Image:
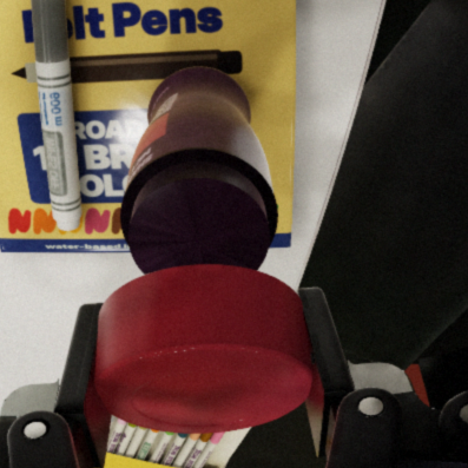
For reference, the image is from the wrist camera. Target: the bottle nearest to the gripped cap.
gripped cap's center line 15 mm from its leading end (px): [203, 379]
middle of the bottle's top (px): [199, 241]
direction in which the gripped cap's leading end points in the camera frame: [0.00, -0.64, 0.77]
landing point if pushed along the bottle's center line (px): [201, 241]
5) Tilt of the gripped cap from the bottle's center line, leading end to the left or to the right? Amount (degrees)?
2 degrees left
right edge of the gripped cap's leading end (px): [302, 318]
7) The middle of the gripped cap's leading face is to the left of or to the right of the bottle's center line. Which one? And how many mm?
1 mm right
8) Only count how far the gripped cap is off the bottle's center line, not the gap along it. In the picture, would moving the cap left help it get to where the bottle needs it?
Yes
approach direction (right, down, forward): [0.05, -0.37, 0.93]
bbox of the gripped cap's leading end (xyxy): [98, 263, 303, 368]
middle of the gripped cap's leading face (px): [201, 323]
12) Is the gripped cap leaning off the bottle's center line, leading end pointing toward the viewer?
yes
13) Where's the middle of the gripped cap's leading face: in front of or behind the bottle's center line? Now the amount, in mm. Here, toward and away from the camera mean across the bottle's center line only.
0 mm
